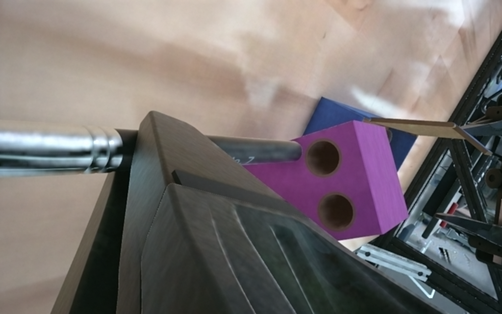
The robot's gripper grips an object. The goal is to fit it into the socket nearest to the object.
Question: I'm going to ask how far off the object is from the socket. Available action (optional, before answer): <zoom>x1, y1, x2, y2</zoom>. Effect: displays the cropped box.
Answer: <zoom>250, 100, 390, 240</zoom>
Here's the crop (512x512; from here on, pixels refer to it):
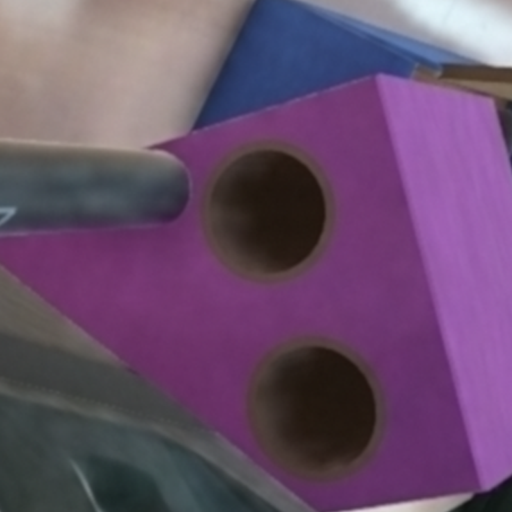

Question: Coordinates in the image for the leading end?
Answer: (164, 188)

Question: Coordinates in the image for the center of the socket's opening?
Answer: (266, 211)

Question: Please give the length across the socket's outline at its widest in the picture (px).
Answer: 125

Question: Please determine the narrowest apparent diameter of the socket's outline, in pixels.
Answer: 116

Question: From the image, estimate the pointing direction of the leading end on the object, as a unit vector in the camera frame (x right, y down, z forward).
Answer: [0.51, -0.01, 0.86]

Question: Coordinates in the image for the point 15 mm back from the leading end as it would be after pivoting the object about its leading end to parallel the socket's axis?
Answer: (89, 188)

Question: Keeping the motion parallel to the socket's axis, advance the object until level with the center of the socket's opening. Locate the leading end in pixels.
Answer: (236, 189)

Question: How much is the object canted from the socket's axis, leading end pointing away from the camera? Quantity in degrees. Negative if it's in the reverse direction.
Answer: 2

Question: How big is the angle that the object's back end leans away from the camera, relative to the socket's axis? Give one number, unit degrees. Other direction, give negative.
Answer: -2

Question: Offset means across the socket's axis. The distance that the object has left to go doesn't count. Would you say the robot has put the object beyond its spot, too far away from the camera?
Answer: Yes

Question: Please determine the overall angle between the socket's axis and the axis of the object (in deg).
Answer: 2
